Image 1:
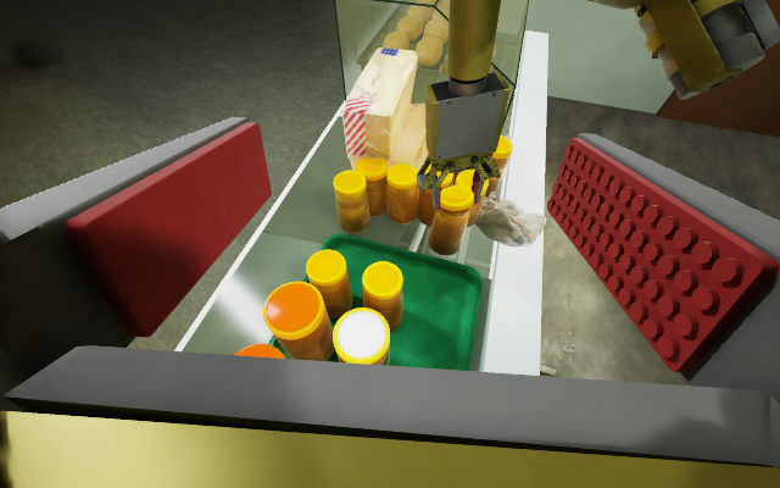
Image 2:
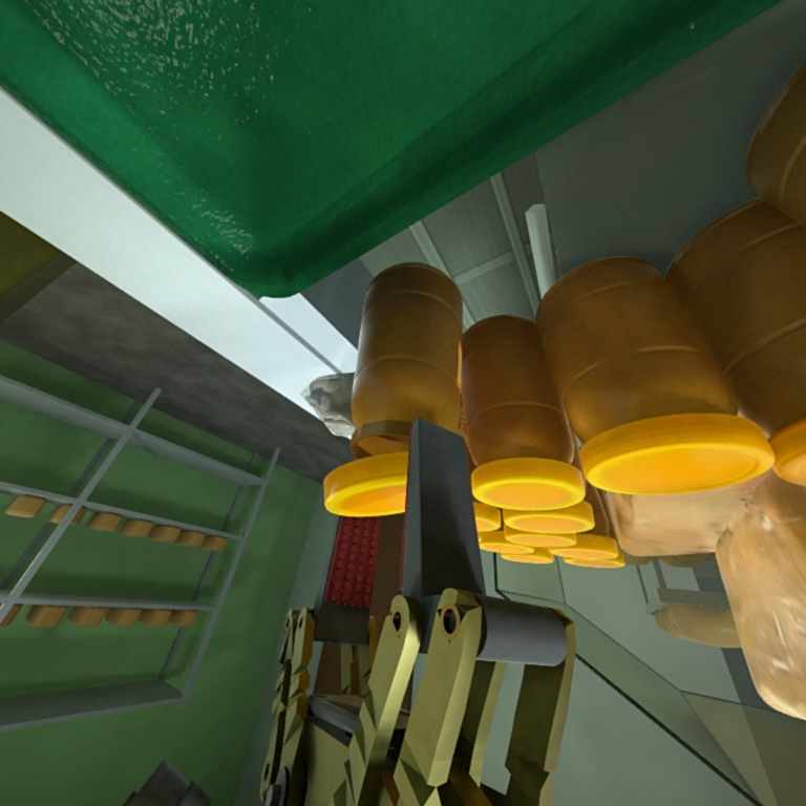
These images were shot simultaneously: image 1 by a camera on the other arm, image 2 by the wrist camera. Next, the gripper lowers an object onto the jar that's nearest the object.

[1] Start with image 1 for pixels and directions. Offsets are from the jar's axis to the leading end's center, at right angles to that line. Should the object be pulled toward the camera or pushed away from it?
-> pushed
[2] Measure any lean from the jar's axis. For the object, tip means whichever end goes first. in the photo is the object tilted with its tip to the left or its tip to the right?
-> right
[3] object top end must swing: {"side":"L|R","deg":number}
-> {"side":"R","deg":12}
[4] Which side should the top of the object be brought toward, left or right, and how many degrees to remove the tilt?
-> Right, 12°
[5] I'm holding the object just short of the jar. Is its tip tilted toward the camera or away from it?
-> Toward the camera.
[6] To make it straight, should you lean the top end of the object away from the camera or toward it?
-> toward
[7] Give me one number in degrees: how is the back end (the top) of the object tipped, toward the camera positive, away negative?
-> -9°
